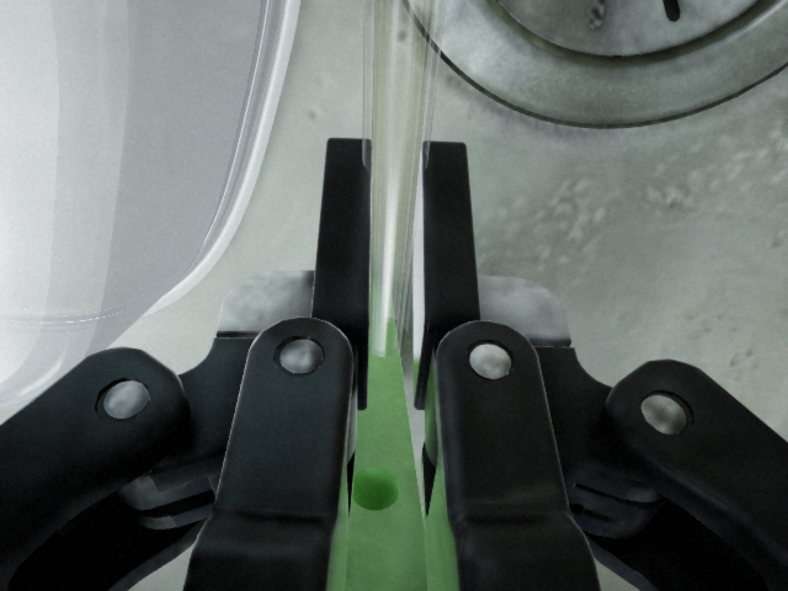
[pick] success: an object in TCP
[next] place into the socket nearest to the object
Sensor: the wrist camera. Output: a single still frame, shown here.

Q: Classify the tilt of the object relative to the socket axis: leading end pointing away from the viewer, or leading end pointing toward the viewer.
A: Away

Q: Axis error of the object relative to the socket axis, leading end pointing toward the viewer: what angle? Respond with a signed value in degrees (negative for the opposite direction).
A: -15

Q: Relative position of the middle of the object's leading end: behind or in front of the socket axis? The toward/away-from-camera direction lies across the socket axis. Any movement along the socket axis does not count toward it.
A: Behind

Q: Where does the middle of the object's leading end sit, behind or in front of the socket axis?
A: Behind
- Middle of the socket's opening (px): [375, 488]
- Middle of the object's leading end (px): [384, 337]
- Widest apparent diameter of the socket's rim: 50 px
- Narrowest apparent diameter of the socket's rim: 43 px
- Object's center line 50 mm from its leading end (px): [394, 168]
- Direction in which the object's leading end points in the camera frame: [-0.04, 0.56, 0.83]
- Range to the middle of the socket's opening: 15.1 cm
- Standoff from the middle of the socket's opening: 22 mm
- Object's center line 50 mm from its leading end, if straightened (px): [392, 117]
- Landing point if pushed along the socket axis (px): [381, 407]
